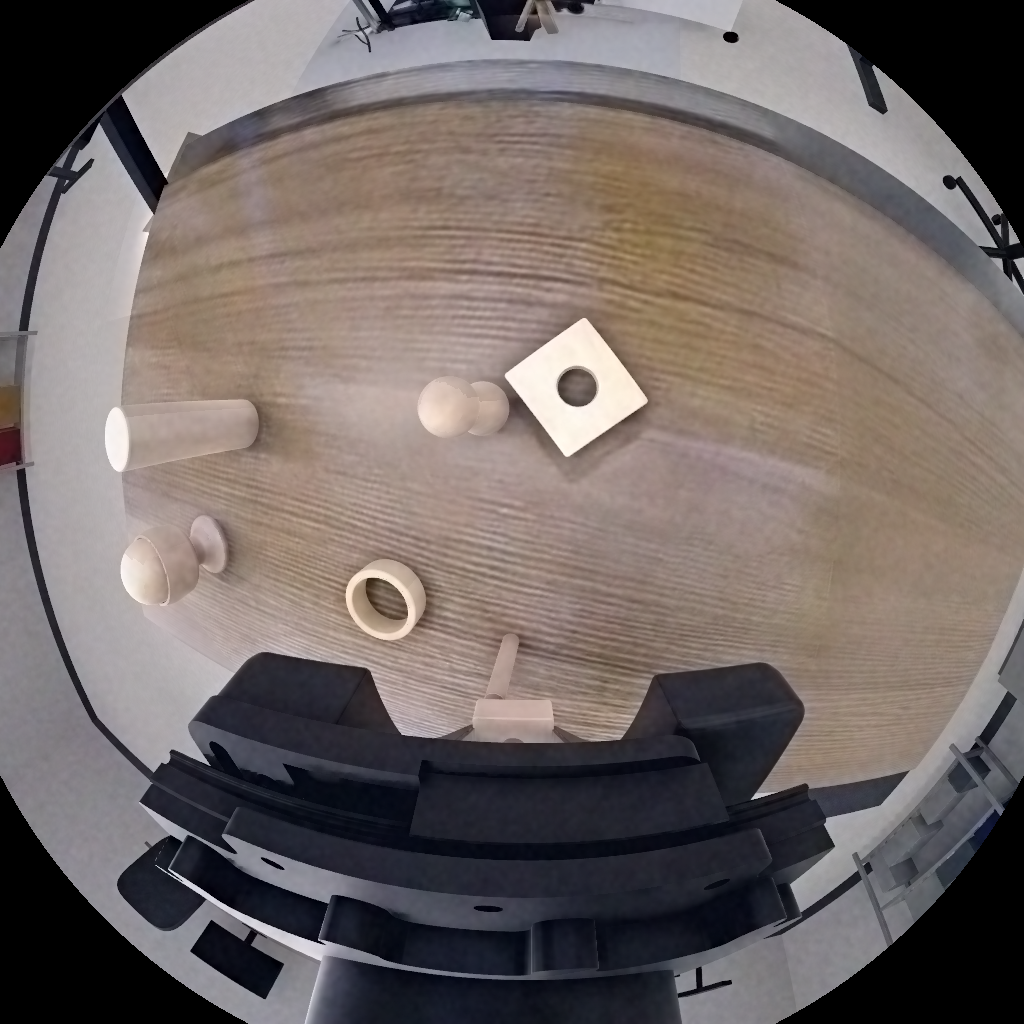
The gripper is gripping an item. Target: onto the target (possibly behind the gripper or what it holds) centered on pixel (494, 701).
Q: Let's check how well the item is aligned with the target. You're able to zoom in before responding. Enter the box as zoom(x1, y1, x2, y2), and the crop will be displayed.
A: zoom(450, 650, 580, 780)
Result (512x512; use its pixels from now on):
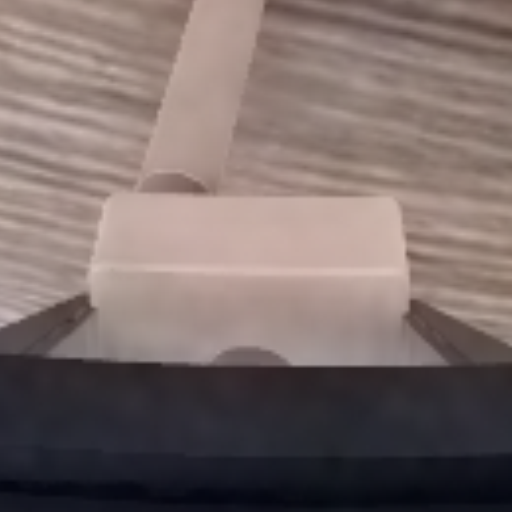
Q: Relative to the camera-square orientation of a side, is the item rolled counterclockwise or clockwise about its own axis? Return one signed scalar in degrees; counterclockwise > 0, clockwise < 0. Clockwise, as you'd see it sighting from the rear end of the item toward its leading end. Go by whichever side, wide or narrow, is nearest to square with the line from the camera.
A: 2
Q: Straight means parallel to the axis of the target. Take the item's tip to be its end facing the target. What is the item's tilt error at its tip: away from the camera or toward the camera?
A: The tip is off by 14° away from the camera.
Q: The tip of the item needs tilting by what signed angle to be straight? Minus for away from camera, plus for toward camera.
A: +14°
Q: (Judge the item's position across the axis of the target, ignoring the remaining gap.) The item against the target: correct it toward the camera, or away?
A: toward the camera
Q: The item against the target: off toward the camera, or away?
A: away
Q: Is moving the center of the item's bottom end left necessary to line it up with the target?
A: yes
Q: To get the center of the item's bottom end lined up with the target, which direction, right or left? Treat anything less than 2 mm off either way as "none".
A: left
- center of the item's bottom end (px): [251, 310]
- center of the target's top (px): [173, 202]
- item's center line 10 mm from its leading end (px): [248, 361]
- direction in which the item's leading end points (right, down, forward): [0.03, -0.02, 1.00]
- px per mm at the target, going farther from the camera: 6.7
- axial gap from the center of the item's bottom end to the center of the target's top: 0.69 cm
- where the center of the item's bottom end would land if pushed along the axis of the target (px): [260, 266]
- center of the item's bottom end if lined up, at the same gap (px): [161, 244]
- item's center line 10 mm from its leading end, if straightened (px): [237, 377]
